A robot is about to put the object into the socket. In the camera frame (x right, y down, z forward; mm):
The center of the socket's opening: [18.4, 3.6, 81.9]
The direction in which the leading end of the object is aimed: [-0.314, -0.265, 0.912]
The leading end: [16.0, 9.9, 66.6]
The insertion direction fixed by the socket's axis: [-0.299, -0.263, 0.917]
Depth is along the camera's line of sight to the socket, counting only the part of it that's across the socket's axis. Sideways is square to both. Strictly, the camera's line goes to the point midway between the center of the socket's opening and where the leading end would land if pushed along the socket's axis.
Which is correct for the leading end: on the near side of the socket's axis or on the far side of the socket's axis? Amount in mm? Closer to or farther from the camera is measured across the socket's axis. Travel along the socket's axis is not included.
near side, 5 mm
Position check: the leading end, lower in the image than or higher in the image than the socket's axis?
lower
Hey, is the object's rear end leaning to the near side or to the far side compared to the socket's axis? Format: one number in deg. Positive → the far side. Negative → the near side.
1
